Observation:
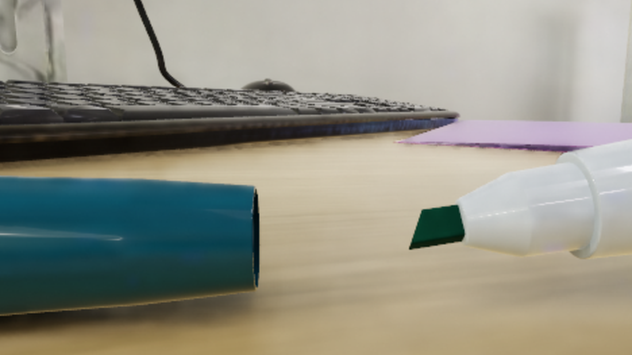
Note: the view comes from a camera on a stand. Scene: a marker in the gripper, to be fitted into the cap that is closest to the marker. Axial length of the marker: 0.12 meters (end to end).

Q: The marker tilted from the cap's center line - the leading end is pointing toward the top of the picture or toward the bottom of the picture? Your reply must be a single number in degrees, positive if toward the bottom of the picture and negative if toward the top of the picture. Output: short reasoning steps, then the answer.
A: Leading end at (407, 237)
30 mm back along its center line: (608, 206)
If it were straight, that would be at (609, 231)
The difference has a component of 25.3 px toward the top of the picture
At about 6.87 px/mm, that's 25.3 / 6.87 = 3.7 mm
Its rear end leans asin(3.7 / 30) = 7° that way, so its leading end points toward the bottom of the picture
Answer: 7
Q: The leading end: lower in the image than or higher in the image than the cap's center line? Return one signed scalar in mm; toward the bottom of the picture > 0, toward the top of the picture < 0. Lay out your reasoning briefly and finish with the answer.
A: Leading end at (407, 237), cap at (256, 238)
Gap along the axis ≈ 19.4 mm
Pushed straight in, it lands at (254, 241)
Its miss has a component of 3.8 px toward the bottom of the picture
Scale that way ≈ 7.81 px/mm
Offset = 3.8 / 7.81 = 0.5 mm
Answer: 0.5
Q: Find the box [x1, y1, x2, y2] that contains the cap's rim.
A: [252, 188, 259, 288]
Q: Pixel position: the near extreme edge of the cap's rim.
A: (252, 238)
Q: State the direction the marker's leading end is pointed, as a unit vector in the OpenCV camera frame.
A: [-0.96, 0.13, -0.24]
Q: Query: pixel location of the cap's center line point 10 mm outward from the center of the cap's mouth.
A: (333, 236)
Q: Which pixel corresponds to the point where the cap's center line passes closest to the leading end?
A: (402, 234)
